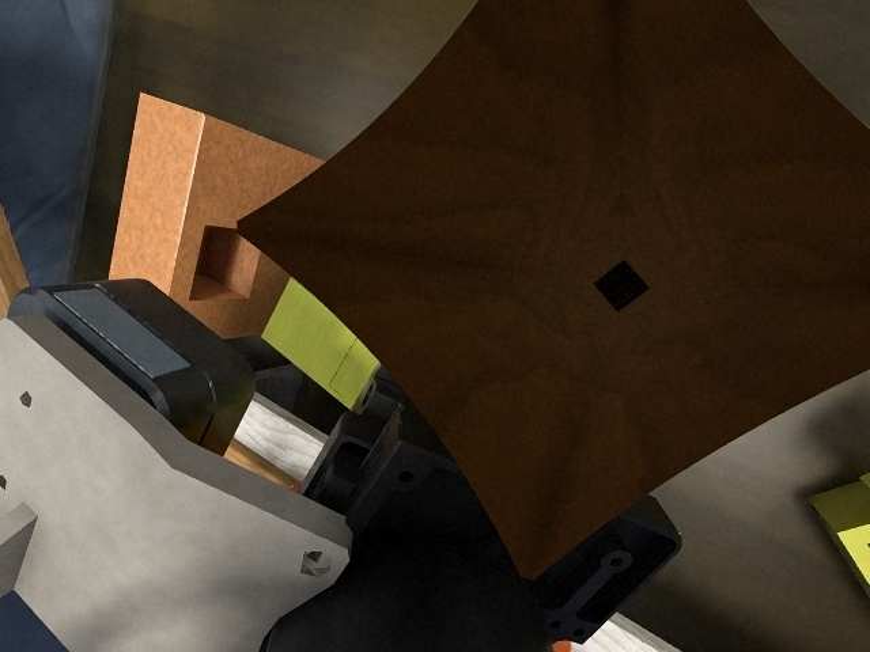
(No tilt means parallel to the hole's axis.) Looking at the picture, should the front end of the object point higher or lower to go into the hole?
lower
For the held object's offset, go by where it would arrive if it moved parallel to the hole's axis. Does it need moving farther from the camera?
No.
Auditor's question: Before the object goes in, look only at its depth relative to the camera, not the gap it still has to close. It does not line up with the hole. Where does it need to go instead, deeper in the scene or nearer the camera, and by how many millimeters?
Nearer the camera, 18 mm
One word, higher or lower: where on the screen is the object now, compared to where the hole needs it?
lower
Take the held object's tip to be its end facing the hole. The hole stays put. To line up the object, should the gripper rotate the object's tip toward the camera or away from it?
Rotate the tip 8° away from the camera.
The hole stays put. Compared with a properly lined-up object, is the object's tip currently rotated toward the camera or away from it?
The tip is rotated 8° toward the camera.
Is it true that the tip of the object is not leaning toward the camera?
No
